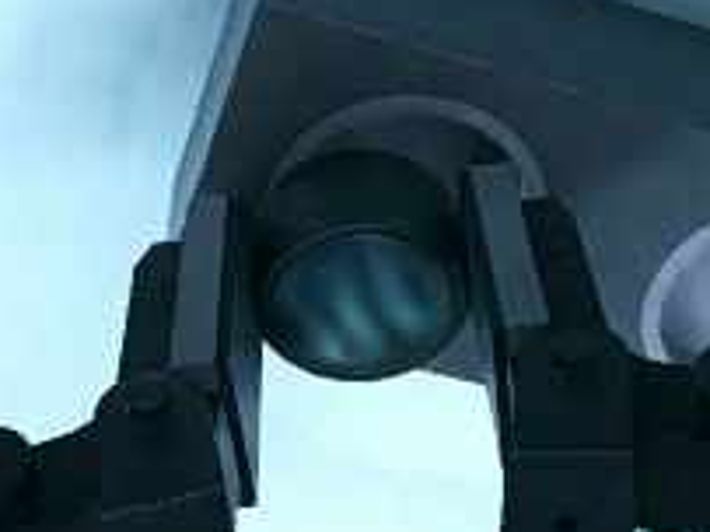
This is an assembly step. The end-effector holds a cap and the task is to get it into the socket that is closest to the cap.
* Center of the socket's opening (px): (406, 217)
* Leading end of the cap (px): (357, 232)
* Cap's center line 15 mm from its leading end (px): (362, 303)
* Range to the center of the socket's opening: 22.3 cm
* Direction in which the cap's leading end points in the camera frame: [-0.09, -0.59, 0.80]
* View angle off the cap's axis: 38 degrees
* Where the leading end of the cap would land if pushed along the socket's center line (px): (356, 210)

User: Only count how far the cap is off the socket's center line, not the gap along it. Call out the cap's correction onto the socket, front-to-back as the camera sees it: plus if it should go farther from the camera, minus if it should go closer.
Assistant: +1.8 mm

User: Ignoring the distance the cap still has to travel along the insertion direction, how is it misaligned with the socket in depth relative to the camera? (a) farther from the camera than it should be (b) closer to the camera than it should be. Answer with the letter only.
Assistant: b

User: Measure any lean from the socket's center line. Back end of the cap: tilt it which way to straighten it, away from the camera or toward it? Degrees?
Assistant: Toward the camera, 3°

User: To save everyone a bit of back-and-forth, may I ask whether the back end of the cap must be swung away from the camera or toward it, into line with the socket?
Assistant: Toward

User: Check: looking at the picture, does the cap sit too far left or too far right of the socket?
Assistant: Too far left

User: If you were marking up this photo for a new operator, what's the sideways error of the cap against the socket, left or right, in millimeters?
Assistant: Left, 7.0 mm

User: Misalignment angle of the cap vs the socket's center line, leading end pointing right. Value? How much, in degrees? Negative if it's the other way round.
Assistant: -1

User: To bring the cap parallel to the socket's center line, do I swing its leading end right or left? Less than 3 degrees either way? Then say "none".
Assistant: none
